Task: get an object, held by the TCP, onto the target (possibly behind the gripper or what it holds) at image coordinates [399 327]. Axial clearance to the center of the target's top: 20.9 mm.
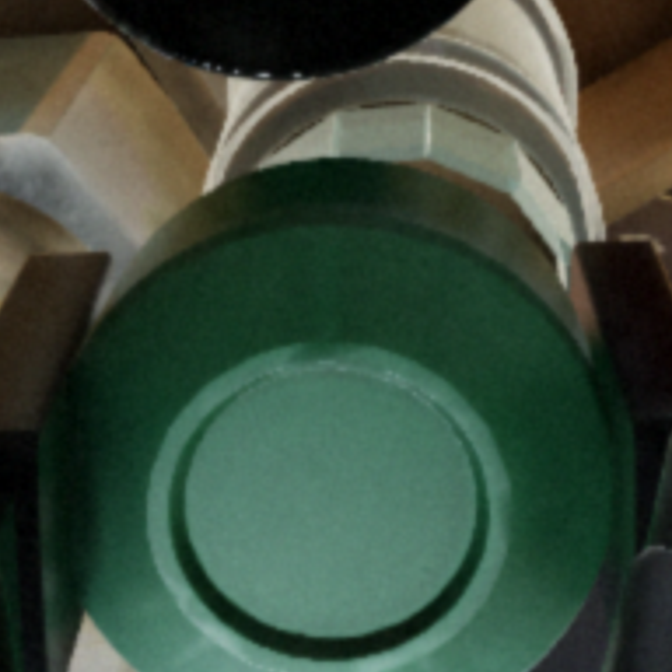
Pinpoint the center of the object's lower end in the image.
[340, 397]

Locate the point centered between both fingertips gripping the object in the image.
[341, 350]

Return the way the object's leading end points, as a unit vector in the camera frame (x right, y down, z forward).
[-0.02, -0.18, 0.98]

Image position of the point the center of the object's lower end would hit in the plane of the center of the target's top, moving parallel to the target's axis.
[346, 297]

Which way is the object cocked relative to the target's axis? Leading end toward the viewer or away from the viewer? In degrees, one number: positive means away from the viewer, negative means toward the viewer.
0

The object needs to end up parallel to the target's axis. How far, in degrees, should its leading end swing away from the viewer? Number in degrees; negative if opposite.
0

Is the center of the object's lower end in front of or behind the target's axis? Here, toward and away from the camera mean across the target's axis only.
in front

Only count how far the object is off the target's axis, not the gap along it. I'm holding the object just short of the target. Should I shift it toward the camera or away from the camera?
I should shift it away from the camera.

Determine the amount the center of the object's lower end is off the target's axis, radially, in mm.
6
